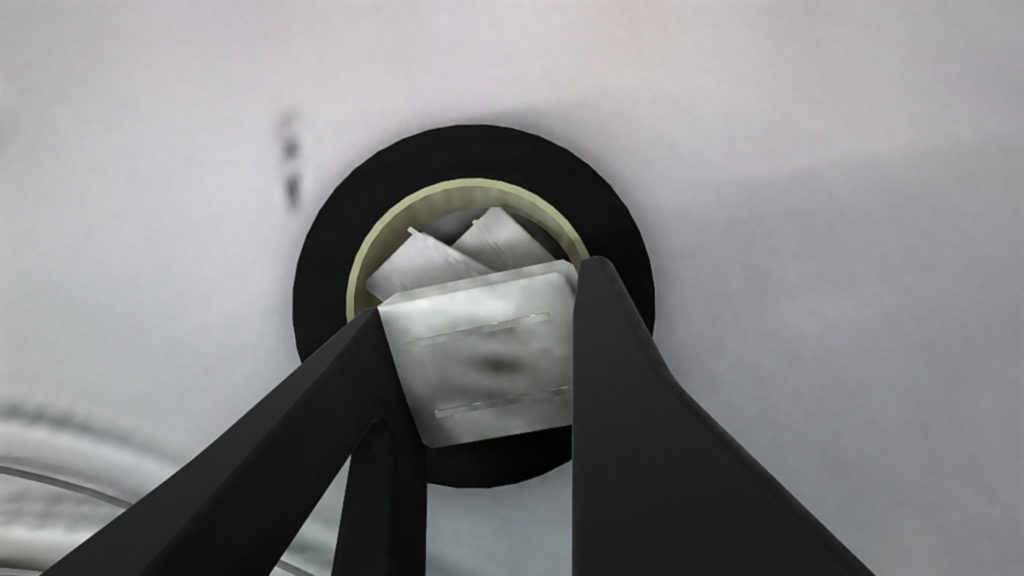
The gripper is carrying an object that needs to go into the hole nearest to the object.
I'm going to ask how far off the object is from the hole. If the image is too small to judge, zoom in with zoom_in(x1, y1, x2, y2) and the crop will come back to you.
zoom_in(130, 36, 670, 576)
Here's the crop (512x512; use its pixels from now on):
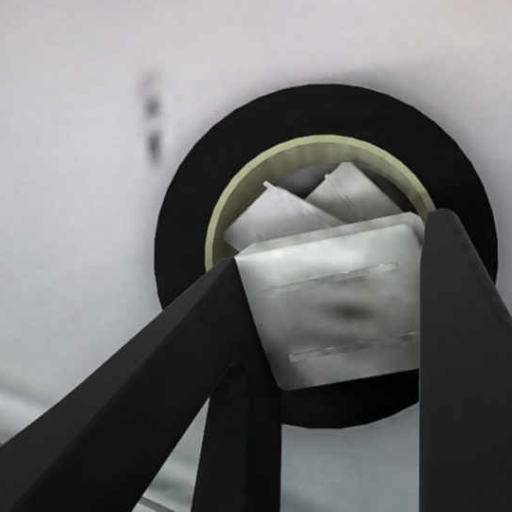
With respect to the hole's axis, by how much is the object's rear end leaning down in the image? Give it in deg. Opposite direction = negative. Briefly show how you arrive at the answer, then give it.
Leading end at (358, 289)
10 mm back along its center line: (344, 313)
If it were straight, that would be at (355, 291)
The difference has a component of 22.0 px down in the image
At about 7.63 px/mm, that's 22.0 / 7.63 = 2.9 mm
Its rear end leans asin(2.9 / 10) = 17° that way, so its leading end points up in the image
Answer: 17
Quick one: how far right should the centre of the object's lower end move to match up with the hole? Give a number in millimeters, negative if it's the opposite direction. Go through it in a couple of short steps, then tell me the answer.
Leading end at (358, 289), hole at (323, 254)
Gap along the axis ≈ 10.8 mm
Pushed straight in, it lands at (361, 287)
Its miss has a component of 37.4 px right
Scale that way ≈ 6.09 px/mm
Offset = 37.4 / 6.09 = 6.1 mm
Answer: -6.1
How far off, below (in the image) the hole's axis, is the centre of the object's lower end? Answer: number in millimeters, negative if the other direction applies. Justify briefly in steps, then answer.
Leading end at (358, 289), hole at (323, 254)
Gap along the axis ≈ 10.8 mm
Pushed straight in, it lands at (361, 287)
Its miss has a component of 33.7 px down in the image
Scale that way ≈ 6.11 px/mm
Offset = 33.7 / 6.11 = 5.5 mm
Answer: 5.5
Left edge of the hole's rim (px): (211, 254)
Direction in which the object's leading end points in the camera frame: [0.17, -0.24, 0.95]
